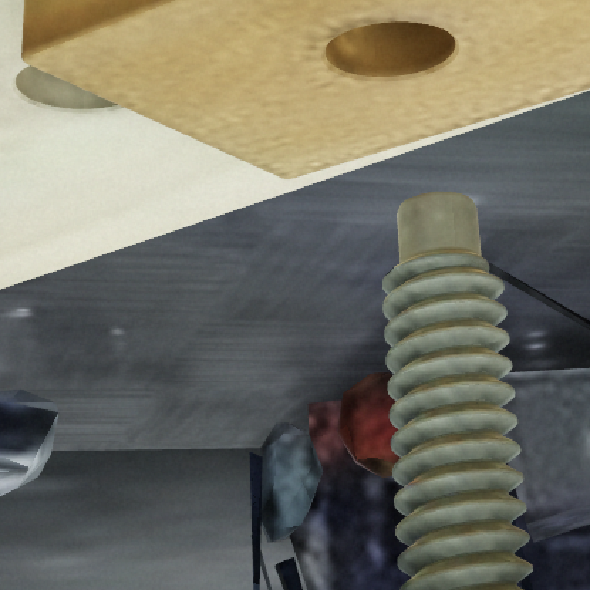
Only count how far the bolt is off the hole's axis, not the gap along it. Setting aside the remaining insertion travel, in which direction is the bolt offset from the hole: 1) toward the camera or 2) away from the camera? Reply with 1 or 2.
2
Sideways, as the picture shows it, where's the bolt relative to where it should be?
Too far right
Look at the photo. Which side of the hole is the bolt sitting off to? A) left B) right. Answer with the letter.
B
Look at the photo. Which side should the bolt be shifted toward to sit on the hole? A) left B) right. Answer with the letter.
A
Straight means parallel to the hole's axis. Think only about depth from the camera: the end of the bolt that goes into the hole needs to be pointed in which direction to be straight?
Toward the camera
